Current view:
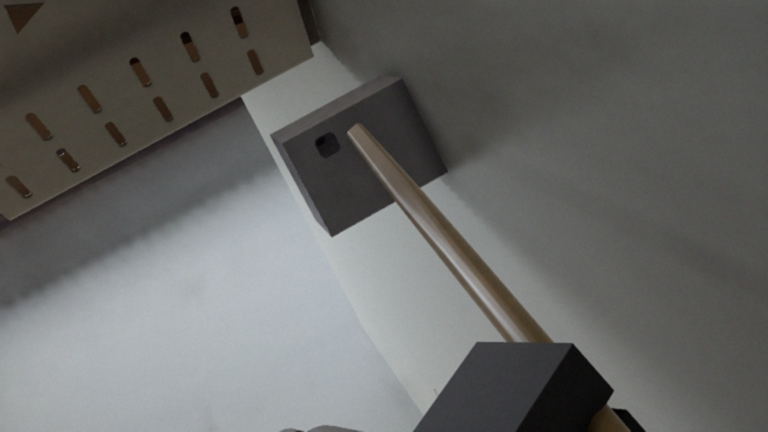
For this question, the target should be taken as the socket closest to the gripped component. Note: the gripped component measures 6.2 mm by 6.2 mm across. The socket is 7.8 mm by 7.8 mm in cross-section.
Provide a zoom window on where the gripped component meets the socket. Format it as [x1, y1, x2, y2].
[280, 70, 390, 180]
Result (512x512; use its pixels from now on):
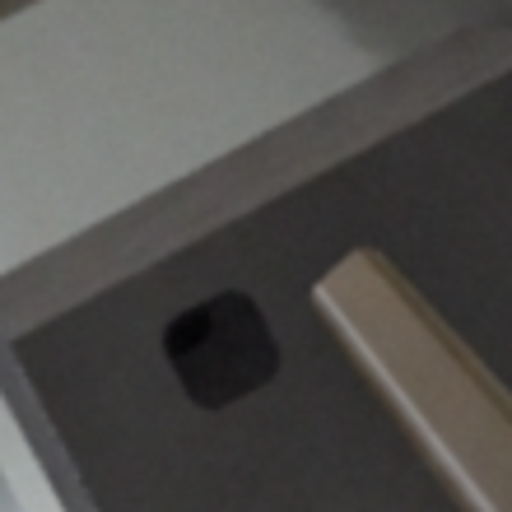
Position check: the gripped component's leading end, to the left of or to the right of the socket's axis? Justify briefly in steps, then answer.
Leading end at [362, 298], socket at [222, 349]
Gap along the axis ≈ 25.2 mm
Pushed straight in, it lands at [291, 269]
Its miss has a component of 69.6 px right
Scale that way ≈ 13.04 px/mm
Offset = 69.6 / 13.04 = 5.3 mm
Answer: right
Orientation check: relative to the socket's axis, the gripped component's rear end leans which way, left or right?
left
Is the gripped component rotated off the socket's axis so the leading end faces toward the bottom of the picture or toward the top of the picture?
up
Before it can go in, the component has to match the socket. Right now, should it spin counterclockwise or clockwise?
clockwise
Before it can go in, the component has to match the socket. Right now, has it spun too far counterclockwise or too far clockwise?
counterclockwise
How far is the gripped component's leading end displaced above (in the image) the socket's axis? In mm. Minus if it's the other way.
6.0
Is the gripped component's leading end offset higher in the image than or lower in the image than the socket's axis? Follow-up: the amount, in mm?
higher, 6.0 mm
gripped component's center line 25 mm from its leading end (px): [413, 360]
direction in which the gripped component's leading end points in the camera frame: [-0.16, -0.24, 0.96]
